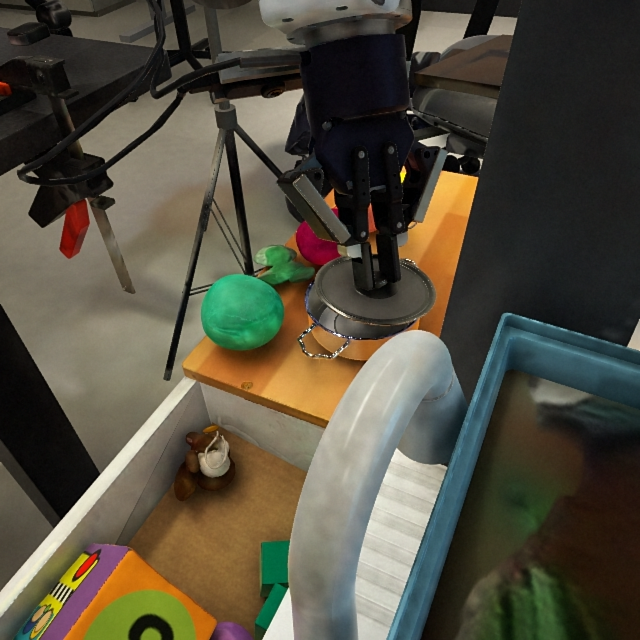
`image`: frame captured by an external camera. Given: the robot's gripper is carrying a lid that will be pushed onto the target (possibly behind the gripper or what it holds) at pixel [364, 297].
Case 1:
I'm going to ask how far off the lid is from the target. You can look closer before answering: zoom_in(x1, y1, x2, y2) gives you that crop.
zoom_in(250, 170, 500, 420)
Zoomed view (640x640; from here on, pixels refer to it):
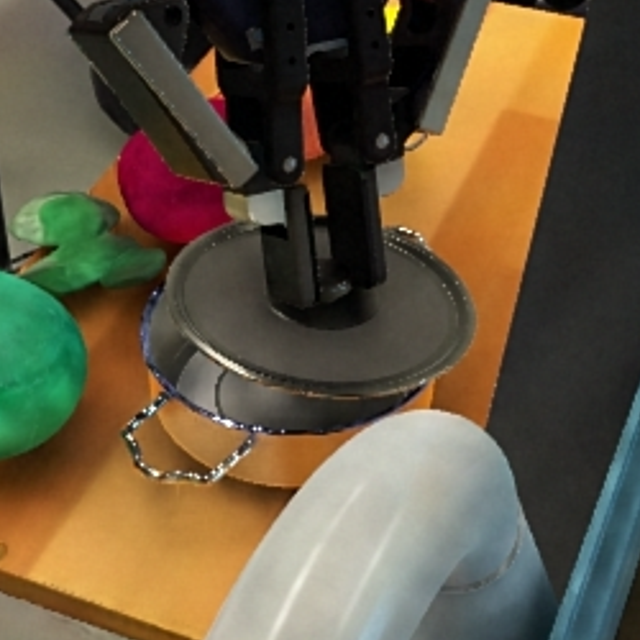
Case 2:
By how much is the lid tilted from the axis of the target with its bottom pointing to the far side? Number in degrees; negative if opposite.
-5
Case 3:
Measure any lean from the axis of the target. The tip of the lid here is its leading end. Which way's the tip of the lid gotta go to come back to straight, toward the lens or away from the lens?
Away
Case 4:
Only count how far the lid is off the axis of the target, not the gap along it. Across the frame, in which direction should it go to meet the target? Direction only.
left
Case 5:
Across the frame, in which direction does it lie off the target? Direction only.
right
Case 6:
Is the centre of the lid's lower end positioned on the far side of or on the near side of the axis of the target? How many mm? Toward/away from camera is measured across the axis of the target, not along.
1.4 mm to the near side
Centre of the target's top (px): (292, 326)
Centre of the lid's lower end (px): (319, 303)
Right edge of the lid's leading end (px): (474, 319)
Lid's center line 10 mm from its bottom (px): (323, 277)
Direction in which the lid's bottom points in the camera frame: [-0.06, 0.78, 0.63]
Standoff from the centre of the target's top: 11.5 mm
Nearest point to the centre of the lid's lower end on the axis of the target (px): (292, 299)
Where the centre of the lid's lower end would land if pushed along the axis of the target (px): (318, 330)
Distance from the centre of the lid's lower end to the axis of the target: 8.6 mm
